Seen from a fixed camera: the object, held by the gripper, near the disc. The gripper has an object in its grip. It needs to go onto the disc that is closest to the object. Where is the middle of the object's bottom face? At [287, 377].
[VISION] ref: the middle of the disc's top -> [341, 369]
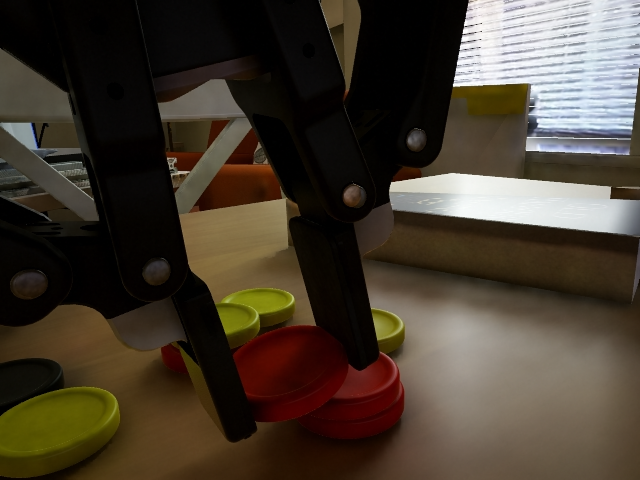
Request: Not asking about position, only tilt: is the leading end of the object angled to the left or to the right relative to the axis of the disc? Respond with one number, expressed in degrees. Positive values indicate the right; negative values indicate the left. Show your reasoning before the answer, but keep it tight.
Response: Leading end at [287, 377]
10 mm back along its center line: [277, 345]
If it were straight, that would be at [285, 341]
The difference has a component of 7.5 px to the left
At about 4.07 px/mm, that's 7.5 / 4.07 = 1.8 mm
Its upper end leans asin(1.8 / 10) = 10° that way, so its leading end points to the right
So: +10

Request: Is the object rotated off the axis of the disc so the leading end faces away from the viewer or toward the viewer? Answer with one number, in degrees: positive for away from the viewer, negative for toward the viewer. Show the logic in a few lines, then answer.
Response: If it were straight, the object would be seen about 60° from end-on
It's seen about 54° from end-on
Its upper end leans 60 - 54 = 6° toward the viewer, so its leading end points away from the viewer
So: +6

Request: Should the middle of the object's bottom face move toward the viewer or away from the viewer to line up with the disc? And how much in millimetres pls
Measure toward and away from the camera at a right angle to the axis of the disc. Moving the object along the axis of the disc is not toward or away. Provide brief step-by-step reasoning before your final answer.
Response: Leading end at [287, 377], disc at [341, 369]
Gap along the axis ≈ 4.2 mm
Pushed straight on, it lands at [288, 392]
Its miss has a component of 20.8 px toward the viewer
Scale that way ≈ 1.98 px/mm
Offset = 20.8 / 1.98 = 10.5 mm
So: 10.5 mm away

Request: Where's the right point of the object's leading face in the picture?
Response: [349, 364]

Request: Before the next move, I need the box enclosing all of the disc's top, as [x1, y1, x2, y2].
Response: [283, 342, 399, 401]

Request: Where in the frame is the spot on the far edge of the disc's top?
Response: [337, 342]

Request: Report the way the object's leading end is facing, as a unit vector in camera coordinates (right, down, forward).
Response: [0.22, 0.90, 0.36]

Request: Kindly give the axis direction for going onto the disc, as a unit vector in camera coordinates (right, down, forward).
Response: [0.04, 0.97, 0.25]

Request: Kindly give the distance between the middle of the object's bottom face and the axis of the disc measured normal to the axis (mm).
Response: 17.7
